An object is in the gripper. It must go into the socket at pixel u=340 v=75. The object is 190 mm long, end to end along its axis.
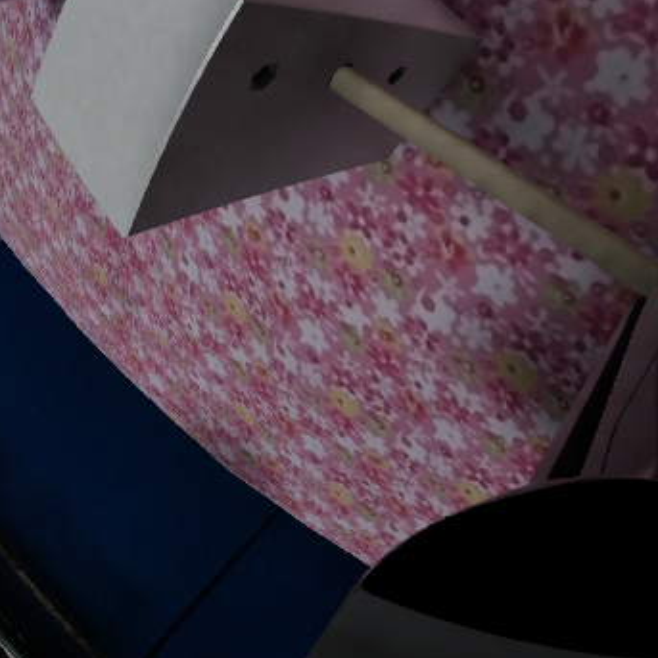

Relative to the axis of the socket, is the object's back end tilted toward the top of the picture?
yes
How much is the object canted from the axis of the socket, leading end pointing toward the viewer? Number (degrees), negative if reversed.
+1
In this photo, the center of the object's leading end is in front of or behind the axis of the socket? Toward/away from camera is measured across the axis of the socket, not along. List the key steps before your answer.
Leading end at (338, 76), socket at (340, 75)
Gap along the axis ≈ 3.2 mm
Pushed straight in, it lands at (325, 63)
Its miss has a component of 19.2 px toward the viewer
Scale that way ≈ 2.56 px/mm
Offset = 19.2 / 2.56 = 7.5 mm
=> in front
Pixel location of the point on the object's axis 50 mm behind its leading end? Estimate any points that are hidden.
(607, 250)
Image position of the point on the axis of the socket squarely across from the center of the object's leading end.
(352, 87)
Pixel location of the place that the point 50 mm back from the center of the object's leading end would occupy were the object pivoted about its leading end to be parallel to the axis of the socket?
(568, 302)
